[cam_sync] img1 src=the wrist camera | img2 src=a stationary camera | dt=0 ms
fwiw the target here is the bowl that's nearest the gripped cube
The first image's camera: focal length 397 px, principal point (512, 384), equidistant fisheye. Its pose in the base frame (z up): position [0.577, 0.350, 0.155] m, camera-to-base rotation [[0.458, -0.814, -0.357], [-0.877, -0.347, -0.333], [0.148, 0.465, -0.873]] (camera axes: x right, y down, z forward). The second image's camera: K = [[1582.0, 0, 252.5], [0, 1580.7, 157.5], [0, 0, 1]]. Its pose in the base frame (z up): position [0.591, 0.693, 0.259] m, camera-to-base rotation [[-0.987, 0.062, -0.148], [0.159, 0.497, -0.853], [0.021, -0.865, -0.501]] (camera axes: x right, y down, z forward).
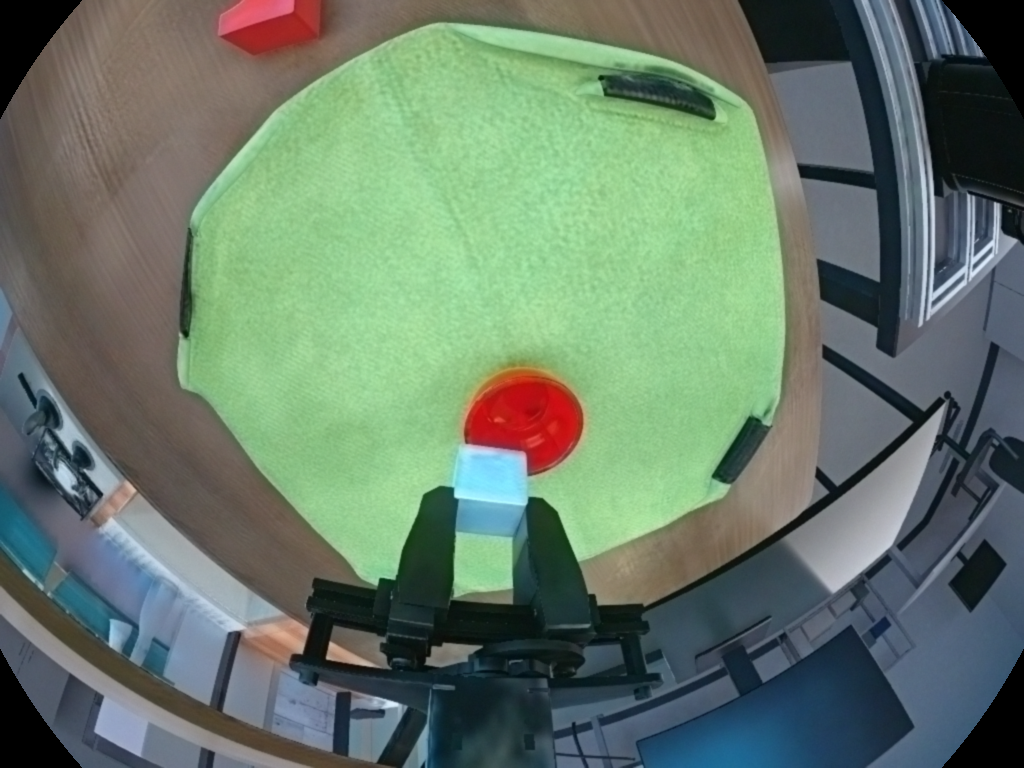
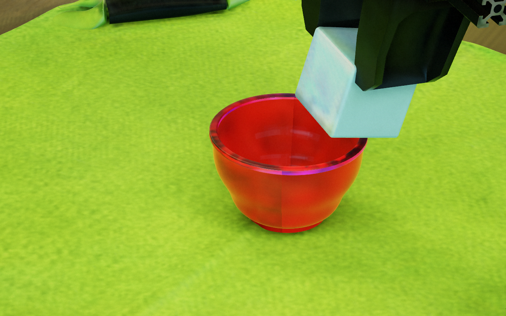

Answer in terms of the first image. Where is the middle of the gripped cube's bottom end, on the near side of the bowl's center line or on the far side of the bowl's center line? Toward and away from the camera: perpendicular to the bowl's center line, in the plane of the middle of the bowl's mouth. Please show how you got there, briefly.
The first image: leading end at (487, 466), bowl at (525, 431)
The second image: leading end at (345, 117), bowl at (288, 129)
Let g be the gap along the axis, d the offset away from the first image's camera, and s the offset to the right in the first image
s ≈ -16.9 mm
In the first image it looks 8.4 mm out along the axis: 0.59 g + 0.8 d + 0.07 s = 8.4
In the second image it looks 4.2 mm out along the axis: 0.87 g + 0.36 d + 0.32 s = 4.2
Solving: g = 8.8 mm, d = 5.5 mm
Answer: far side
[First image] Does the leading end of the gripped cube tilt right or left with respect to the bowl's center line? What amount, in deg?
10° right
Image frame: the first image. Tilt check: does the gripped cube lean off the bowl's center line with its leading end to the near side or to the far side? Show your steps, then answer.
Leading end at (487, 466)
20 mm back along its center line: (486, 511)
If it were straight, that would be at (493, 503)
The difference has a component of 7.3 px to the far side
At about 2.03 px/mm, that's 7.3 / 2.03 = 3.6 mm
Its tail end leans asin(3.6 / 20) = 10° that way, so its leading end points to the near side
Answer: near side
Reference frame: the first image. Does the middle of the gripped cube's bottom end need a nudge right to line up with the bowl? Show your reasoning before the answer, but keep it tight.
Leading end at (487, 466), bowl at (525, 431)
Gap along the axis ≈ 8.6 mm
Pushed straight in, it lands at (485, 452)
Its miss has a component of 43.3 px left
Scale that way ≈ 2.56 px/mm
Offset = 43.3 / 2.56 = 16.9 mm
Answer: yes
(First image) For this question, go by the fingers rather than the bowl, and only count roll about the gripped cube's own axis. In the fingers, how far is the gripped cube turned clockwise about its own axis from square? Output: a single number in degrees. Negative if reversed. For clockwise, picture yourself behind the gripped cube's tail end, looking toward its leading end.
+1
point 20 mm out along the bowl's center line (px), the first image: (535, 464)
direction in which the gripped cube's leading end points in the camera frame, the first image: [-0.01, -0.64, 0.77]
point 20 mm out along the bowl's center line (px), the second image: (290, 69)
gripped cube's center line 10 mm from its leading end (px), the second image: (355, 87)
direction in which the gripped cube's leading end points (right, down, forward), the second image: [-0.26, 0.84, 0.47]
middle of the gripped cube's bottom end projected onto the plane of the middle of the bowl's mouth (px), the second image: (343, 143)
